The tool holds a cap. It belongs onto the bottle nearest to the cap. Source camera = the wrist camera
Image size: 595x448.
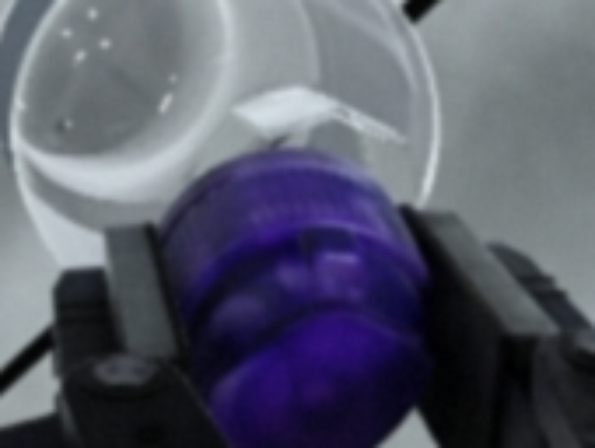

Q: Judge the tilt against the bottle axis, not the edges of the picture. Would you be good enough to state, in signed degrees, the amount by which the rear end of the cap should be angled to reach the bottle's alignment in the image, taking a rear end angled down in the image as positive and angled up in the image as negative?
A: -17°

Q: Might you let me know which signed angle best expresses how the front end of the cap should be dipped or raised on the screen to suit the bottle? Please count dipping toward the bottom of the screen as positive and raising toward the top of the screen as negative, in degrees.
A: +17°

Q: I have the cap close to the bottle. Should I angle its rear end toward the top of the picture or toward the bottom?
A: Top

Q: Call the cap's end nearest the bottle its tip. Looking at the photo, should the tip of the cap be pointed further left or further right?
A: It should be pointed further left.

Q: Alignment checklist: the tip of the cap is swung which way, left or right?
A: right

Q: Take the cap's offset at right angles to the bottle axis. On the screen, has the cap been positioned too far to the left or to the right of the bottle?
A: It has been positioned too far to the left.

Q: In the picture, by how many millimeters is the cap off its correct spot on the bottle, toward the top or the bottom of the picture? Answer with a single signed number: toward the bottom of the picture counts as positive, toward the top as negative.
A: +4.9 mm
